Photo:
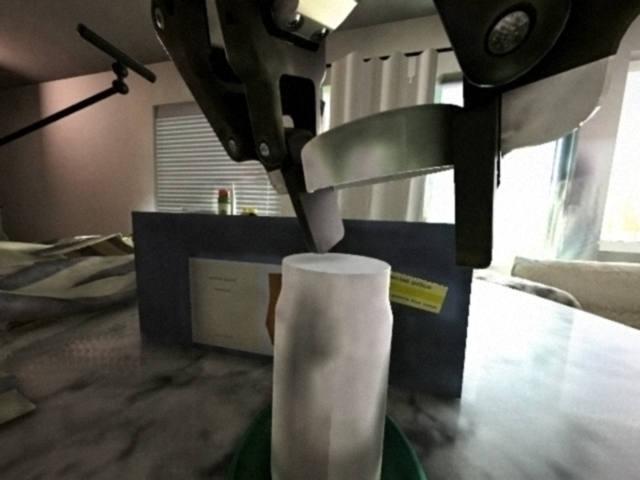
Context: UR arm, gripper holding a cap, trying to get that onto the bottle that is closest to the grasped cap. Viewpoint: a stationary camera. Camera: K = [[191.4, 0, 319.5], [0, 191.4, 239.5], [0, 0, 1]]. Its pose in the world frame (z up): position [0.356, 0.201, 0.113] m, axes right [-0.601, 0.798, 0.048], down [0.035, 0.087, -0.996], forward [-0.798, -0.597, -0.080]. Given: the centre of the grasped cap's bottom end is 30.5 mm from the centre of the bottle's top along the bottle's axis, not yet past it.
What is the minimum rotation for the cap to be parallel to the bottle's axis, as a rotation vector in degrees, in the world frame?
[-5, -13, 0]
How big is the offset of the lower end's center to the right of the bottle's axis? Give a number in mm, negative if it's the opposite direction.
14
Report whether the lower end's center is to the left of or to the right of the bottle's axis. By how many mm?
Right, 14 mm
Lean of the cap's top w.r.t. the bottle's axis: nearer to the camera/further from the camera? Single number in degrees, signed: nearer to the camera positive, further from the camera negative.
9
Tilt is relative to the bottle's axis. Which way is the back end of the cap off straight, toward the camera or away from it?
Toward the camera, by 9°.
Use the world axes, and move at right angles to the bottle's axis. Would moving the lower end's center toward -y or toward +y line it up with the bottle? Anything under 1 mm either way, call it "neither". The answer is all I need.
-y
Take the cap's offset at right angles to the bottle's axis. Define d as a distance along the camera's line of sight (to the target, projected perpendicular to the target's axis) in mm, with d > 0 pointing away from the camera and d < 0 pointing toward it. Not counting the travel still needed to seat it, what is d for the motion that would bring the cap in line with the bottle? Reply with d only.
9
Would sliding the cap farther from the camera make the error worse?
No
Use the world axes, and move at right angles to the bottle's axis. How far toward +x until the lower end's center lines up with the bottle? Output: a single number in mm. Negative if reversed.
-2
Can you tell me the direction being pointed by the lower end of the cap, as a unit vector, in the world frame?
[-0.22, 0.08, -0.97]
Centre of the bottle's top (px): [335, 260]
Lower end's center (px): [377, 181]
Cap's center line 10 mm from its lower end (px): [375, 150]
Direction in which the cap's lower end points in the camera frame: [0.15, 0.97, 0.20]
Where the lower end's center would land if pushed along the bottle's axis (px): [371, 267]
